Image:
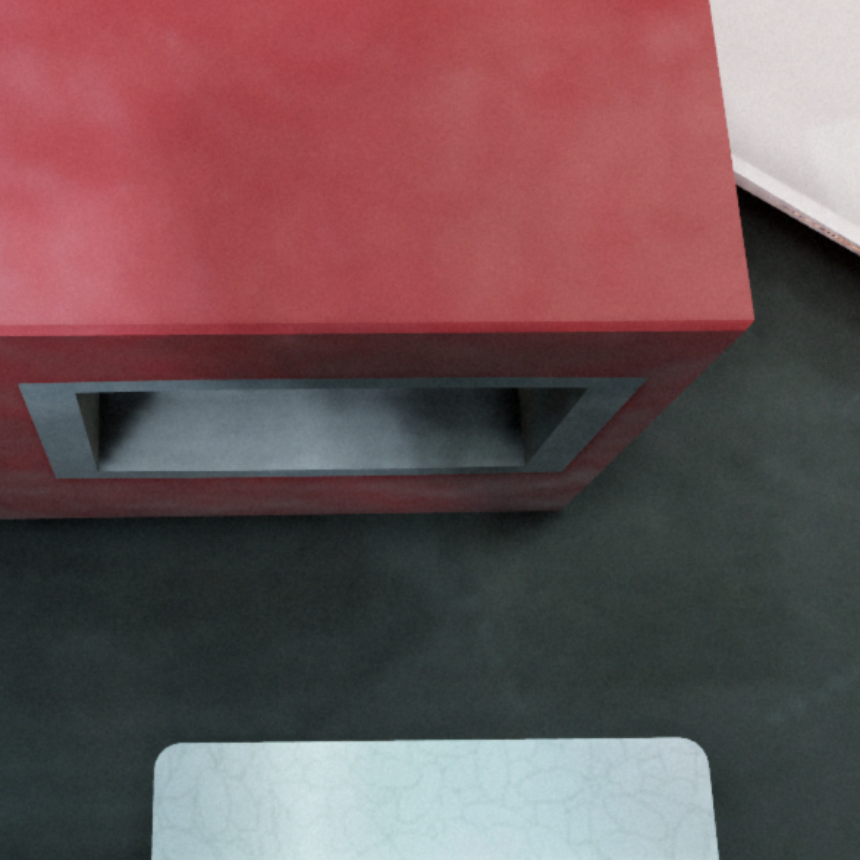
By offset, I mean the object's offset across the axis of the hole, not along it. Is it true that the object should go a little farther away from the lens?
Yes

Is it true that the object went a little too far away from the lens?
No

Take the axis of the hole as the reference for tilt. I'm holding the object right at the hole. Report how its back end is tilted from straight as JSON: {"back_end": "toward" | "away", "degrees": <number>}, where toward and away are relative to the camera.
{"back_end": "toward", "degrees": 2}

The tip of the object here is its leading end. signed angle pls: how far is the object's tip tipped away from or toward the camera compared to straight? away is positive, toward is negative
+2°

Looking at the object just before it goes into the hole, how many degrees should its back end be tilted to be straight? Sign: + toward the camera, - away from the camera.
-2°

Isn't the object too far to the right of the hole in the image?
Yes

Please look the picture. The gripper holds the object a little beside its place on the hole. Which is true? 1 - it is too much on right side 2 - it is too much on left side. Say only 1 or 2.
1

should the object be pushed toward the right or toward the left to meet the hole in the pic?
toward the left
